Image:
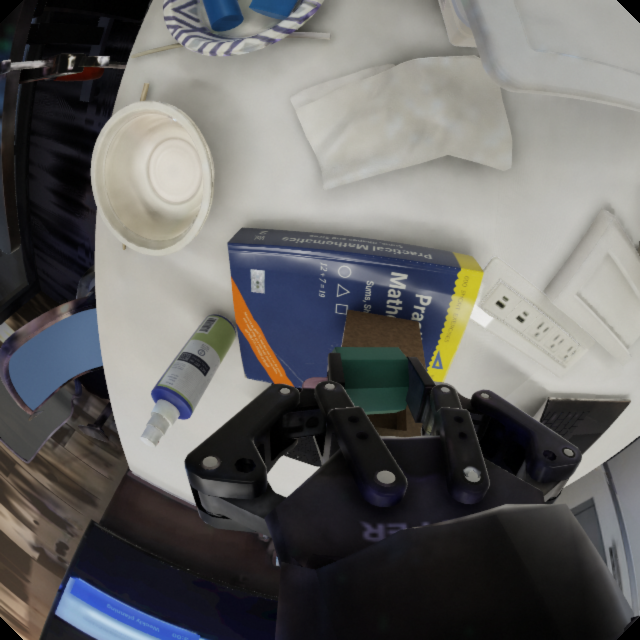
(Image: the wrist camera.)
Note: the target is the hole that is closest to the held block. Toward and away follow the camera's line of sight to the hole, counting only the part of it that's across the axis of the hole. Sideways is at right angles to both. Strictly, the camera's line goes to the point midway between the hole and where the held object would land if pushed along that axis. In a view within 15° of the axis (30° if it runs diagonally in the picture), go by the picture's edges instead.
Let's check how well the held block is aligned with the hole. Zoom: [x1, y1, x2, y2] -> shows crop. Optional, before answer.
[280, 300, 480, 500]
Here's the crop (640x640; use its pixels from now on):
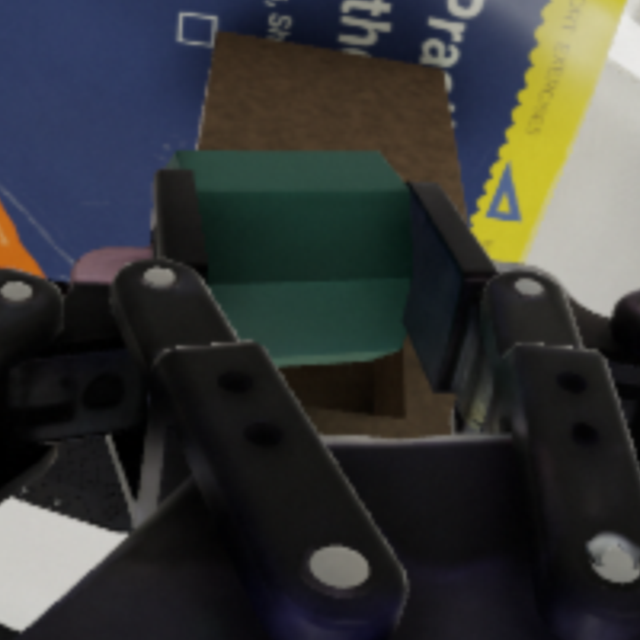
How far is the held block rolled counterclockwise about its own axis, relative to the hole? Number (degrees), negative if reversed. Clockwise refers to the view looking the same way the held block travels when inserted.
15
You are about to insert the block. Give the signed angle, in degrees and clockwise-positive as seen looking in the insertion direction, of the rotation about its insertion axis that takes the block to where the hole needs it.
+15°
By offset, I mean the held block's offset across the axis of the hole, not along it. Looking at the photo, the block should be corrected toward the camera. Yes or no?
No
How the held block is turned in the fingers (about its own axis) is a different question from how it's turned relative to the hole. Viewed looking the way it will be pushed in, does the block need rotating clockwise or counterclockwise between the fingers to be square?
clockwise
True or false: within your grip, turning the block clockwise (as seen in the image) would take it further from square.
False
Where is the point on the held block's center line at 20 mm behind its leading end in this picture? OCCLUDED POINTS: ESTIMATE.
x=278, y=255
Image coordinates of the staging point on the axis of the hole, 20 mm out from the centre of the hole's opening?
x=331, y=269
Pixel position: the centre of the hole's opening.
x=309, y=330
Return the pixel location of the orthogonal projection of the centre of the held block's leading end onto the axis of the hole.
x=321, y=296
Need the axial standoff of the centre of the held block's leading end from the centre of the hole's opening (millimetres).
11.6 mm
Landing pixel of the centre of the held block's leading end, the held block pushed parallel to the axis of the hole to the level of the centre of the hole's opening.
x=251, y=375
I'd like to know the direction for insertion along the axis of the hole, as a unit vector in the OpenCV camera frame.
[-0.09, 0.80, 0.60]
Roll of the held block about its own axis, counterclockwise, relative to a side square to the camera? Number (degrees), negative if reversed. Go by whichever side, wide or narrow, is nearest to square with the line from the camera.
21
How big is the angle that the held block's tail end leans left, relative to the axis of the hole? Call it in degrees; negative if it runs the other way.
6
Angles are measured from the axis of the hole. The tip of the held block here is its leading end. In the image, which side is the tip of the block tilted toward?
Right
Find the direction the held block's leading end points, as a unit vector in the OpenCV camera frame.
[-0.08, 0.93, 0.35]
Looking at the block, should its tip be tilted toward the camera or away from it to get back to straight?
away
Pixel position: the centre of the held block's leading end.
x=262, y=342
